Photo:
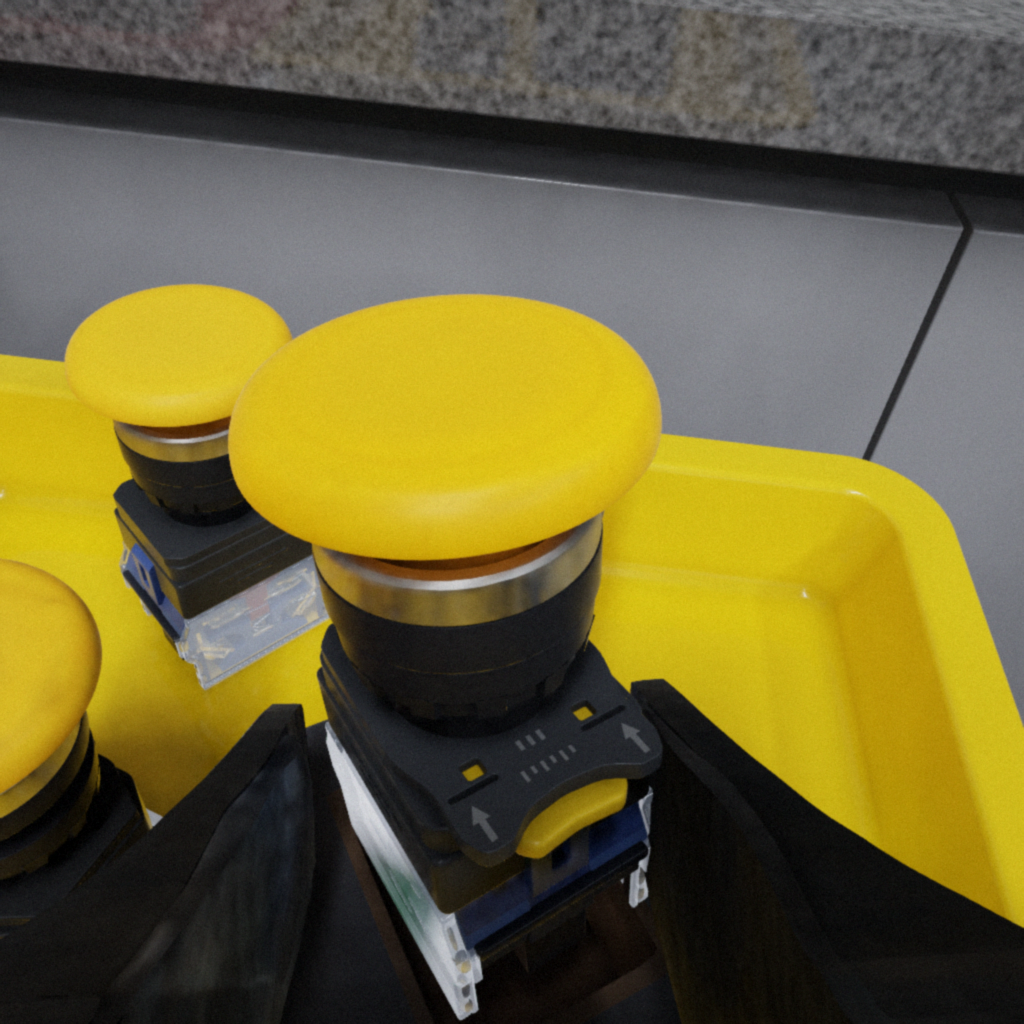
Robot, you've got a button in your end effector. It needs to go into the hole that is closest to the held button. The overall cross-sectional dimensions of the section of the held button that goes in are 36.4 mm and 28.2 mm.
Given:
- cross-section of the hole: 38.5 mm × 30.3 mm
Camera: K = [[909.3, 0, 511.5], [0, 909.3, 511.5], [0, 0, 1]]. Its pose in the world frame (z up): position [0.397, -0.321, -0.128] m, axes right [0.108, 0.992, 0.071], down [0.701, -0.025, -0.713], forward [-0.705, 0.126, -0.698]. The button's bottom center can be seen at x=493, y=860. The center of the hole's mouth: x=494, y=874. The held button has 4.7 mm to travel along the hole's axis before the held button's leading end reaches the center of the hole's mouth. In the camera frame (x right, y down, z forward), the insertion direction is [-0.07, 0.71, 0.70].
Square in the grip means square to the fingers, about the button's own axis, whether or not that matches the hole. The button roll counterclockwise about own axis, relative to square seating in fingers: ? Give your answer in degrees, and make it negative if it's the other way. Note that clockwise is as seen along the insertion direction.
+28
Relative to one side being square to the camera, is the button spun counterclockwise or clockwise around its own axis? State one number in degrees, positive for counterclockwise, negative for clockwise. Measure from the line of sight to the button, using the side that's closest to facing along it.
+25
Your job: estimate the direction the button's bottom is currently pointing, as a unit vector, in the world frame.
[0.13, 0.11, -0.99]
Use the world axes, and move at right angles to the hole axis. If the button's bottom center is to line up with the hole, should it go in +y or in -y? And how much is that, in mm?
+y, 0.4 mm
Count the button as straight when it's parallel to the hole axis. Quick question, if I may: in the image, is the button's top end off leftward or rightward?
It is off 7° leftward.
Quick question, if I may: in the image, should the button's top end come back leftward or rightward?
It should come back 7° rightward.
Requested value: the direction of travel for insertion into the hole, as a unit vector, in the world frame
[0.00, 0.00, -1.00]
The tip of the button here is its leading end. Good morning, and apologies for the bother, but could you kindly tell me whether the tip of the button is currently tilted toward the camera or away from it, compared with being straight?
Toward
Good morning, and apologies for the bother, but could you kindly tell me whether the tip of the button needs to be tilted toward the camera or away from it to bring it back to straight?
Away
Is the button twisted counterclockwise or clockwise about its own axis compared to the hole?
Counterclockwise
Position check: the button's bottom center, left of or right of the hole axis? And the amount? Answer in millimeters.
Left, 0.3 mm
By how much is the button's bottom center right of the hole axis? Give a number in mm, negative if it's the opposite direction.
-0.3
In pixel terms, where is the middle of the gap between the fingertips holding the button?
x=483, y=747
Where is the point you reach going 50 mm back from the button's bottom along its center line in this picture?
x=463, y=586
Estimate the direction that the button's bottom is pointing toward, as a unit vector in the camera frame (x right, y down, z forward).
[0.05, 0.79, 0.61]
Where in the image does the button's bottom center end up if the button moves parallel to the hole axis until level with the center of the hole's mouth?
x=491, y=875
